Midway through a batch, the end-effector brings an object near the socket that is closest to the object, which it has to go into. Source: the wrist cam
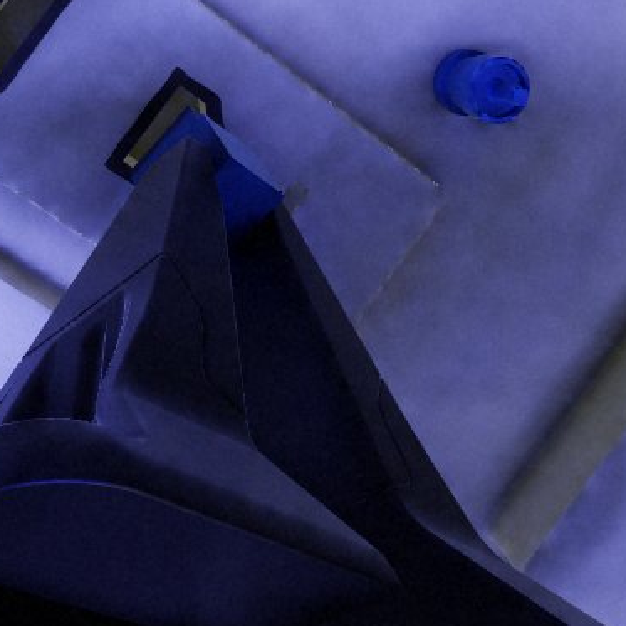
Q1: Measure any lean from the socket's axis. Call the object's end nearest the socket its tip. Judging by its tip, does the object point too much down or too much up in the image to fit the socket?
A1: up
